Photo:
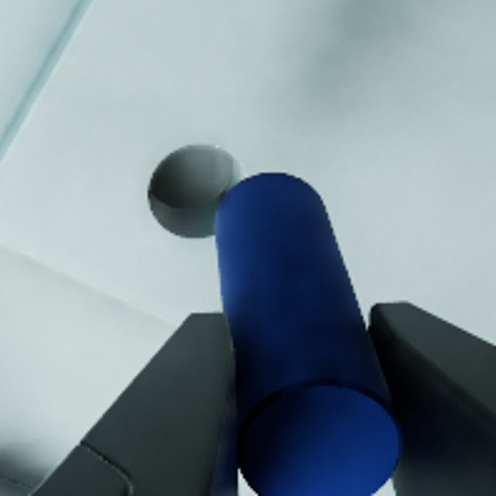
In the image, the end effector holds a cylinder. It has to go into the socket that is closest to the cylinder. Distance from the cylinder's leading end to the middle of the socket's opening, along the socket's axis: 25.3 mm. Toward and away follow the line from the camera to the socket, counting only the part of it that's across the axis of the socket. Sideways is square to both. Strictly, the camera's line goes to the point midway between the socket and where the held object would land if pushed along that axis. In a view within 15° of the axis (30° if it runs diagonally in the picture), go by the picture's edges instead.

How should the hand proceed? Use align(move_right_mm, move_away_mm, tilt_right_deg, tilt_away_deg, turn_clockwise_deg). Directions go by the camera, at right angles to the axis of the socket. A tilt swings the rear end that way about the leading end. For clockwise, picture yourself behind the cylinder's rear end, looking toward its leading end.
align(-8.0, 1.5, 8, -1, 0)
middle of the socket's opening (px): [198, 192]
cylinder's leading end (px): [270, 222]
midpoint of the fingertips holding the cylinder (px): [283, 353]
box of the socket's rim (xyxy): [148, 145, 247, 238]
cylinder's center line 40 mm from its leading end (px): [307, 393]
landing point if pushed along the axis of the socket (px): [238, 164]
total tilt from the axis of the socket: 8 deg
